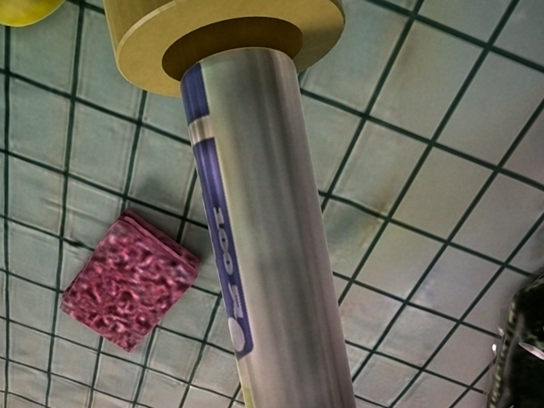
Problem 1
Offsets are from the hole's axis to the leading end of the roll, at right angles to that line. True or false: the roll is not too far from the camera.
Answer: False

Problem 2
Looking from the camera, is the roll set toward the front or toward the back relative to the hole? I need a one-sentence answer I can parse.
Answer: It is set toward the back.

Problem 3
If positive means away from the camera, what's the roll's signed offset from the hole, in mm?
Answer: +9 mm
